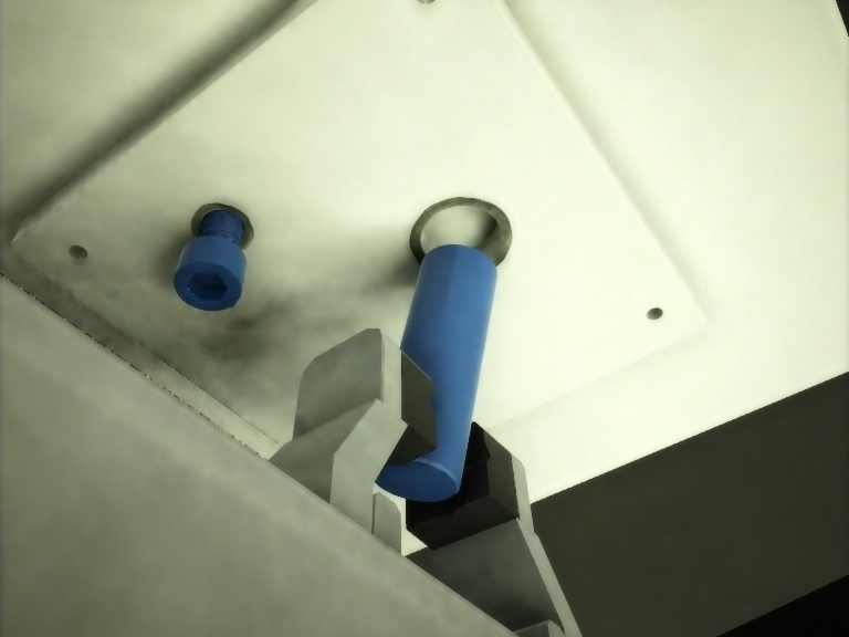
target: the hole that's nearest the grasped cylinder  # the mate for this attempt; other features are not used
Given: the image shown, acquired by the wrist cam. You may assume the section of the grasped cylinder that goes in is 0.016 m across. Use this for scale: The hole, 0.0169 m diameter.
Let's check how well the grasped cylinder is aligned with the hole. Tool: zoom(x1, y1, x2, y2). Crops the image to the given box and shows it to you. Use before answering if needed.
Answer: zoom(240, 90, 660, 510)
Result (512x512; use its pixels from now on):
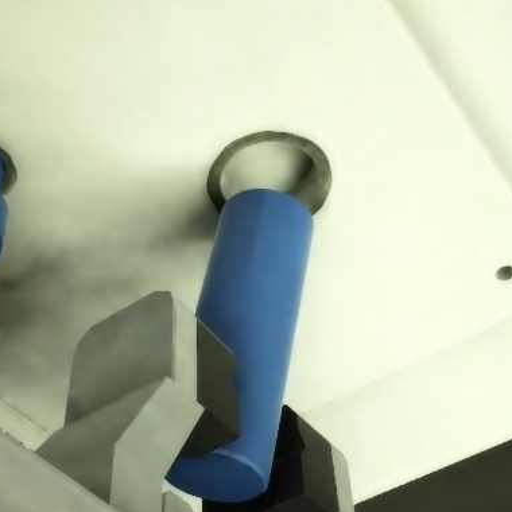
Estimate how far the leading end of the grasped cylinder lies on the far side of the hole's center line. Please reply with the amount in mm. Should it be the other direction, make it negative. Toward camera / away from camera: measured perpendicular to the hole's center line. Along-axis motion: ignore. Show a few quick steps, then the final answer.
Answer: Leading end at (268,219), hole at (269,183)
Gap along the axis ≈ 5.7 mm
Pushed straight in, it lands at (266,199)
Its miss has a component of 15.6 px away from the camera
Scale that way ≈ 4.6 px/mm
Offset = 15.6 / 4.6 = 3.4 mm
Answer: 3.4
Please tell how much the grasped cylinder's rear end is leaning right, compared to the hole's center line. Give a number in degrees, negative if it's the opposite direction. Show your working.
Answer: Leading end at (268,219)
30 mm back along its center line: (236,365)
If it were straight, that would be at (280,347)
The difference has a component of 45.5 px left
At about 6.7 px/mm, that's 45.5 / 6.7 = 6.8 mm
Its rear end leans asin(6.8 / 30) = 13° that way, so its leading end points right
Answer: -13
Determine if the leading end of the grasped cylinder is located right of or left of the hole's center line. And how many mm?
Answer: 0.9 mm left
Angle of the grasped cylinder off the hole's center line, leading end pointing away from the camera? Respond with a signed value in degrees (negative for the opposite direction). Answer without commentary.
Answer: -8
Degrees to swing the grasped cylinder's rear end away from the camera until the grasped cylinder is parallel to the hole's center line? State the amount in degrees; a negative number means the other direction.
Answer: -8
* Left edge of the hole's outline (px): (219,188)
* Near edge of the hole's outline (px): (265,141)
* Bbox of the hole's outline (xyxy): [220, 141, 319, 221]
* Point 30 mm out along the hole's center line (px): (282,303)
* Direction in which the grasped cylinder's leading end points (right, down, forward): [0.18, -0.77, 0.61]
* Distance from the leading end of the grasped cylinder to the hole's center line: 3.5 mm
